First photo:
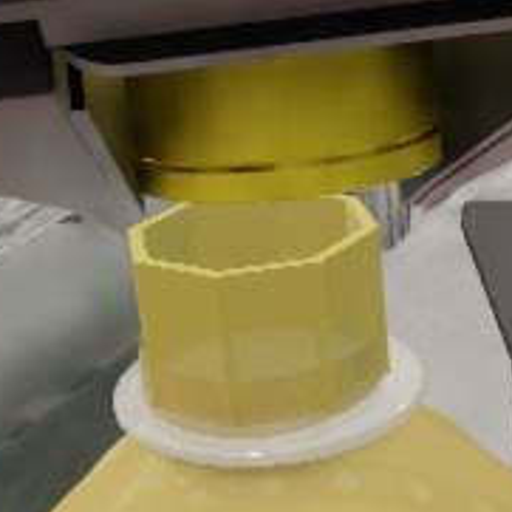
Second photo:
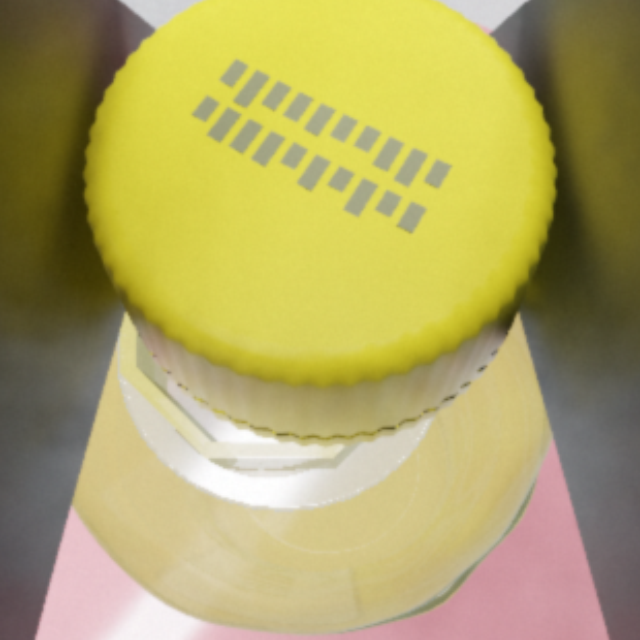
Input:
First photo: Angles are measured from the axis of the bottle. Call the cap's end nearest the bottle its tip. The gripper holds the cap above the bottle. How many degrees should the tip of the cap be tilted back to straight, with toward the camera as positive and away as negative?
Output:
-6°
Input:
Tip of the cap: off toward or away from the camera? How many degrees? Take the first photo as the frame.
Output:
Toward, 6°
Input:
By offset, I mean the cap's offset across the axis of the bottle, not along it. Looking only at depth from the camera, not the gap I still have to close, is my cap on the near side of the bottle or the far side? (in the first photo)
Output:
It's on the far side.
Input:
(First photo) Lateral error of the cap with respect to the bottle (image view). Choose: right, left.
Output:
Right
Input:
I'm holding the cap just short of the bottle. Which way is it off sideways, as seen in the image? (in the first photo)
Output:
Right.
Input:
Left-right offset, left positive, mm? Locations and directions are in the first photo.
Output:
-4.4 mm
